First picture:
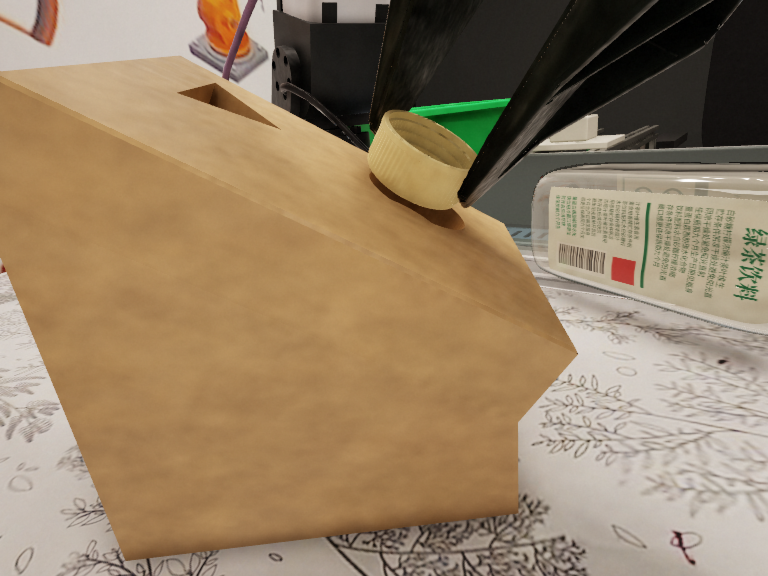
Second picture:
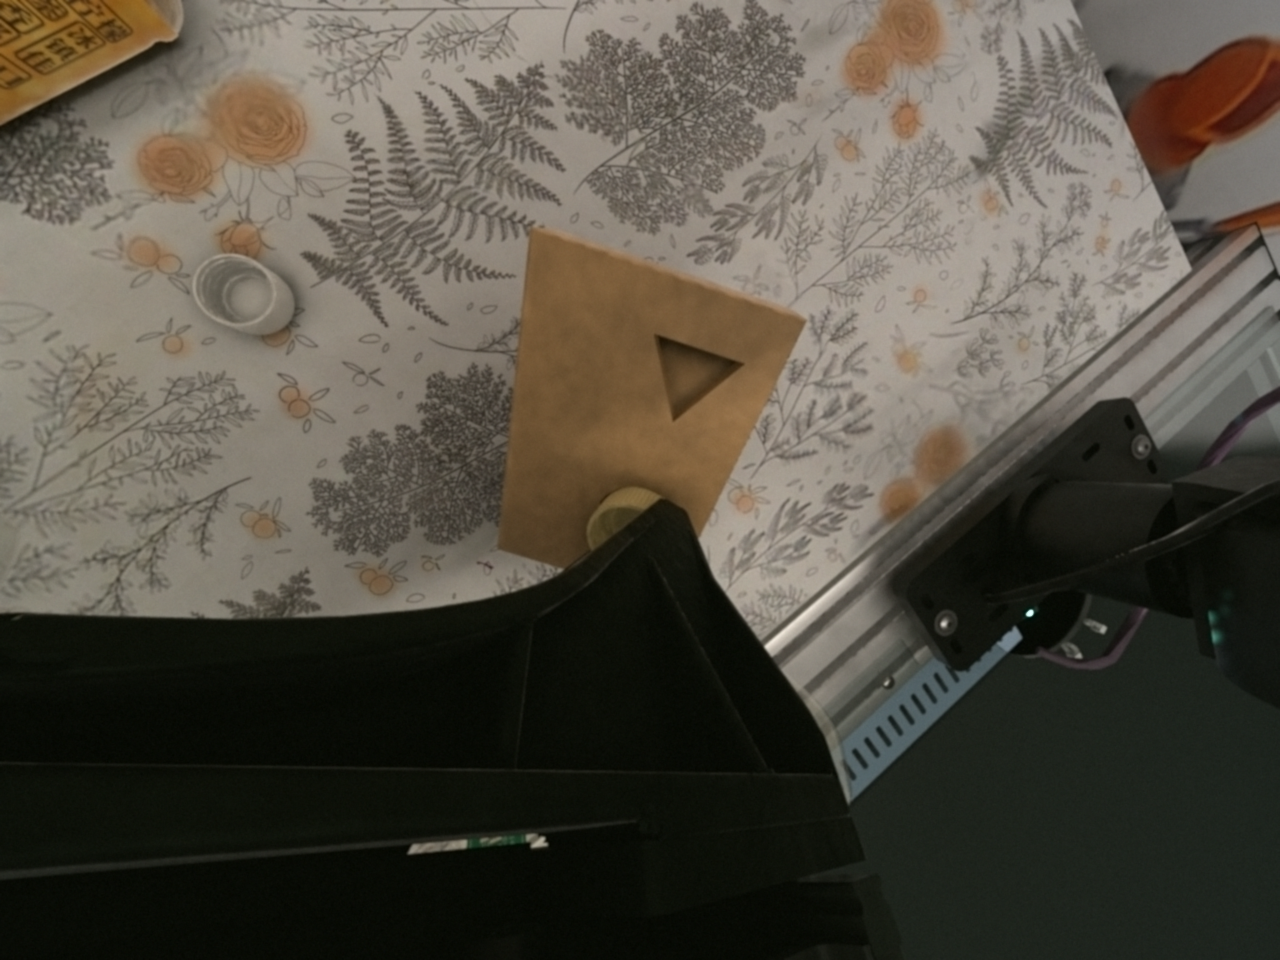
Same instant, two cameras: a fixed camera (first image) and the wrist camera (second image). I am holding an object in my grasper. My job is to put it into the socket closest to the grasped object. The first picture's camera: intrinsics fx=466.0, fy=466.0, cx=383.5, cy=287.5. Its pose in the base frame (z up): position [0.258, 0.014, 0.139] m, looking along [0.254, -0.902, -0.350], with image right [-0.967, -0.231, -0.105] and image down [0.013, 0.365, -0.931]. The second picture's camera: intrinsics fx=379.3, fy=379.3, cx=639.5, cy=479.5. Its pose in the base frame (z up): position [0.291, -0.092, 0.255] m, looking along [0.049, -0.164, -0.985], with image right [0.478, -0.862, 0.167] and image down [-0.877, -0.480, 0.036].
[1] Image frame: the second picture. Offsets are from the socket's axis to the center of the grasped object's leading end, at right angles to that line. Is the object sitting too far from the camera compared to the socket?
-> No
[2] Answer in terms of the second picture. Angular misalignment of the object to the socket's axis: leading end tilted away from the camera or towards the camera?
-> away
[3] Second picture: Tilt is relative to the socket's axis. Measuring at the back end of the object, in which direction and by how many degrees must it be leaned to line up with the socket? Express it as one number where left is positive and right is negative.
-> -10°
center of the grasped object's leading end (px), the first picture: (411, 180)
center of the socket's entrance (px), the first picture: (417, 199)
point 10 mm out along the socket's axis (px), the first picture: (434, 169)
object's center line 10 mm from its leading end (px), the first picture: (428, 150)
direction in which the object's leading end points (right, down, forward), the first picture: [-0.42, 0.70, 0.58]
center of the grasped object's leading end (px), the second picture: (639, 521)
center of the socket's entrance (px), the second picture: (636, 522)
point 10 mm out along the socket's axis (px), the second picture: (632, 539)
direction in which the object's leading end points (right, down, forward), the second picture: [0.28, -0.44, 0.85]
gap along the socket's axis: 4.0 mm
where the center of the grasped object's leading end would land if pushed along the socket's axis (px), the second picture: (641, 514)
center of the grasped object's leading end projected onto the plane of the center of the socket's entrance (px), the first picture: (405, 192)
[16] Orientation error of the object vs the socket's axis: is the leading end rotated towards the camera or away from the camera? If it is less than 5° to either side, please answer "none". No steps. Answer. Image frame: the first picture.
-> away
